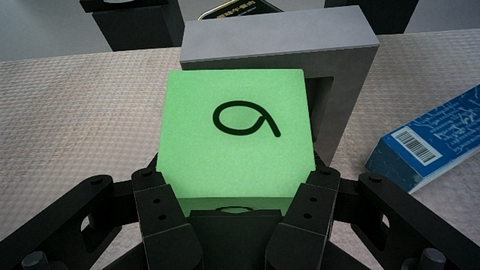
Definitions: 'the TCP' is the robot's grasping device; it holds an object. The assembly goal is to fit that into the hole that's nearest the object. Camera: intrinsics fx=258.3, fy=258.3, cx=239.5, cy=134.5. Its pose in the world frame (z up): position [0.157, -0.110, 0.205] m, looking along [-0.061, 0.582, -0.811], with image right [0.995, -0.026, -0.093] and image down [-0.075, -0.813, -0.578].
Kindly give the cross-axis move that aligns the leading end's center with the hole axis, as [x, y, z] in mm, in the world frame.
[23.6, 0.0, -26.4]

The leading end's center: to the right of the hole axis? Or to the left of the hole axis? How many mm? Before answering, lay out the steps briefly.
Leading end at (236, 103), hole at (271, 118)
Gap along the axis ≈ 6.5 mm
Pushed straight in, it lands at (236, 96)
Its miss has a component of 33.6 px left
Scale that way ≈ 1.44 px/mm
Offset = 33.6 / 1.44 = 23.3 mm
Final answer: 23.3 mm left

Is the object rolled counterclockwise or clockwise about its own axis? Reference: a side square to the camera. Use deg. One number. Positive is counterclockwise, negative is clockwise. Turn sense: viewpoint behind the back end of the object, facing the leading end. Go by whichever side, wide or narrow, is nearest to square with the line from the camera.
1

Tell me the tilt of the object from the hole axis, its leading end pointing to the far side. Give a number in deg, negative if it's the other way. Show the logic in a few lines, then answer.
If it were straight, the object would be seen about 47° from end-on
It's seen about 57° from end-on
Its back end leans 57 - 47 = 10° to the far side, so its leading end points to the near side
Final answer: -10

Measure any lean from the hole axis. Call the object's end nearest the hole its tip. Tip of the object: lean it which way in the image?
Left

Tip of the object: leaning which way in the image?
Right

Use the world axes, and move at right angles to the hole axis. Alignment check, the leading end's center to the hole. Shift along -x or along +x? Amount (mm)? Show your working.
Move right ≈ 23.4 mm, along [1.00, 0.00, 0.01]
Move to the far side ≈ 26.6 mm, along [0.01, 0.00, -1.00]
x: 23.4 × 1.0 + 26.6 × 0.01 = 23.7 mm
Final answer: 23.7 mm +x

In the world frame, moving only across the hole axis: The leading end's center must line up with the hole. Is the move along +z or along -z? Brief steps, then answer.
Move right ≈ 23.4 mm, along [1.00, 0.00, 0.01]
Move to the far side ≈ 26.6 mm, along [0.01, 0.00, -1.00]
z: 23.4 × 0.01 + 26.6 × -1.0 = -26.4 mm
Final answer: -z

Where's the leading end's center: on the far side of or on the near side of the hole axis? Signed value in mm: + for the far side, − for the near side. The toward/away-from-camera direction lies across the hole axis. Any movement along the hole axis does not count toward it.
-26.6

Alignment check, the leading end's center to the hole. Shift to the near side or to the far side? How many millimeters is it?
26.6 mm to the far side

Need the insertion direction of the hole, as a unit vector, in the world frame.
[0.00, 1.00, 0.00]

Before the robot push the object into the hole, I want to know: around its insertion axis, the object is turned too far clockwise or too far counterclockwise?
Too far clockwise

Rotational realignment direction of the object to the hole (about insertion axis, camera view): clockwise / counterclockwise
counterclockwise

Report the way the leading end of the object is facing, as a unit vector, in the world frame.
[0.04, 0.98, 0.17]

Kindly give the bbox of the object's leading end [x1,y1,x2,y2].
[167, 67, 303, 128]

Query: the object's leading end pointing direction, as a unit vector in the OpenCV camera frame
[0.00, -0.90, 0.43]

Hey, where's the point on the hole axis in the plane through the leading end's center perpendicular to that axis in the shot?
(272, 125)

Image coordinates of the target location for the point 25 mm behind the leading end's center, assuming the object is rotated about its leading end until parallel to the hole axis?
(237, 135)

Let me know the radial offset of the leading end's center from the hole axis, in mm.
35.4
